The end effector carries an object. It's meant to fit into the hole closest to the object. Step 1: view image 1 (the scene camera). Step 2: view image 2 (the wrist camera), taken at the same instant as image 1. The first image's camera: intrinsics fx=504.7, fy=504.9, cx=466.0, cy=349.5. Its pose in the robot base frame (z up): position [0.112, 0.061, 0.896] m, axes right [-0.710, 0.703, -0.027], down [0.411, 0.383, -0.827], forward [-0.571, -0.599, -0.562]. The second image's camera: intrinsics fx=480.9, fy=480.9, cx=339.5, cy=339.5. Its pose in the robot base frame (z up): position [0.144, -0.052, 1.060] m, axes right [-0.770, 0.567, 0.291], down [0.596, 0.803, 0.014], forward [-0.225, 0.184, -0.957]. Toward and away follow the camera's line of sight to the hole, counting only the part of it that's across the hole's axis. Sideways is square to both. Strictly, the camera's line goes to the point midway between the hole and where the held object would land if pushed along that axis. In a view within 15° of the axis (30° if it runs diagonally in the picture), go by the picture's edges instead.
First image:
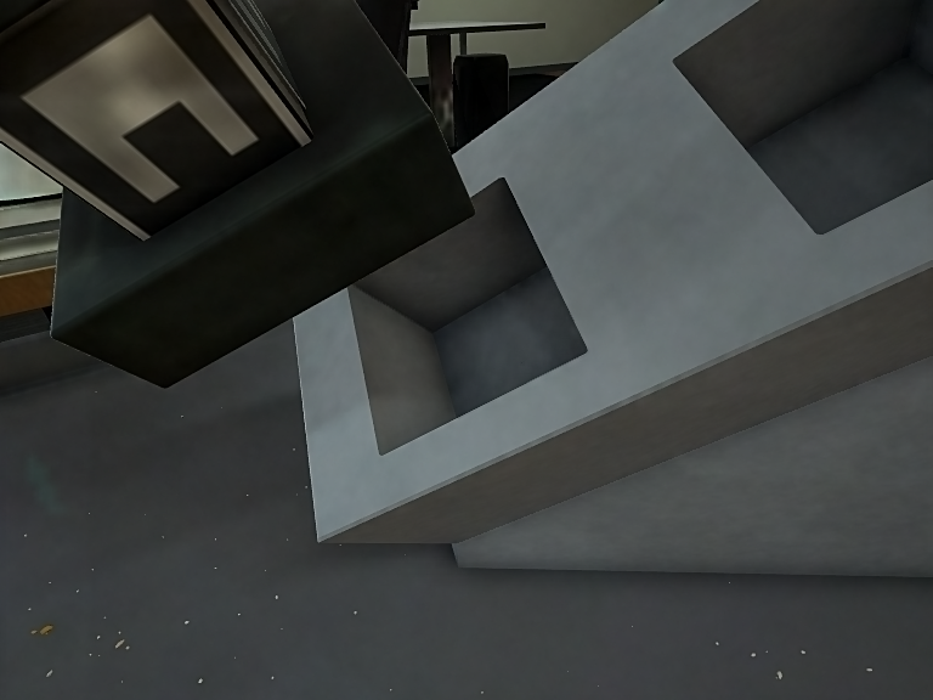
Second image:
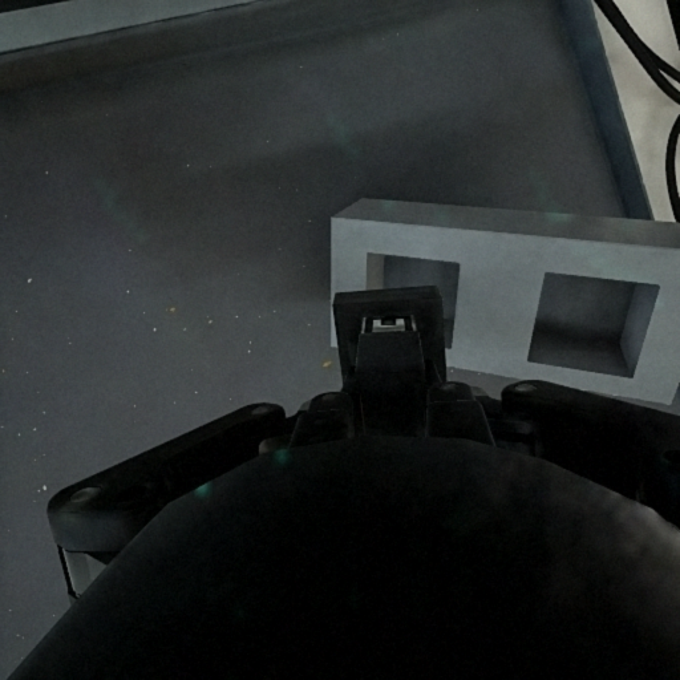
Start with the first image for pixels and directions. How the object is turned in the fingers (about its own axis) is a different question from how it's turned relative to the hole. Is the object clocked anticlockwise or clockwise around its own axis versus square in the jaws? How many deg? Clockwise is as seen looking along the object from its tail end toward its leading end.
Clockwise, 1°
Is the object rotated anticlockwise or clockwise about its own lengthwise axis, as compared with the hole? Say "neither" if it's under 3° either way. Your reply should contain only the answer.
Anticlockwise
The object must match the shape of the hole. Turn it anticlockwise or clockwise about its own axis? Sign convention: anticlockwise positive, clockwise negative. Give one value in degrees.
-8
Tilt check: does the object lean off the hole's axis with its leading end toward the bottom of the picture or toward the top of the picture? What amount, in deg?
Down, 12°
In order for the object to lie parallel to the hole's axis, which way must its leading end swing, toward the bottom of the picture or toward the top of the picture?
Up
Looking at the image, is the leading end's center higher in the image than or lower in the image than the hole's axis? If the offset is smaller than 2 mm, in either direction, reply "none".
none
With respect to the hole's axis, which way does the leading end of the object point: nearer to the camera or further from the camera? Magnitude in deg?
Further, 6°
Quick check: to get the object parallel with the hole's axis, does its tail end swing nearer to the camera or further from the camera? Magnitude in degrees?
Further, 6°
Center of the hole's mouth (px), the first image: (445, 310)
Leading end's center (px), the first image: (285, 198)
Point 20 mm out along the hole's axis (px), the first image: (379, 266)
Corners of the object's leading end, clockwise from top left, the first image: (151, 184), (376, 48), (477, 218), (164, 394)
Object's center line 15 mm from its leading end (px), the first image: (201, 105)
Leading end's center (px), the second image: (391, 335)
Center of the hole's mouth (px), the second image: (409, 301)
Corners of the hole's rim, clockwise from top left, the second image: (366, 252), (462, 262), (451, 349), (363, 335)
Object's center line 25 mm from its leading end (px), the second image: (391, 363)
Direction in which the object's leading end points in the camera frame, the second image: [0.09, -0.43, 0.90]
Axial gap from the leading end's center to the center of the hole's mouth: 40 mm
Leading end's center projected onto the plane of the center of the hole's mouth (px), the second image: (410, 301)
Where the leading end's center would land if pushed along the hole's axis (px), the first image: (445, 308)
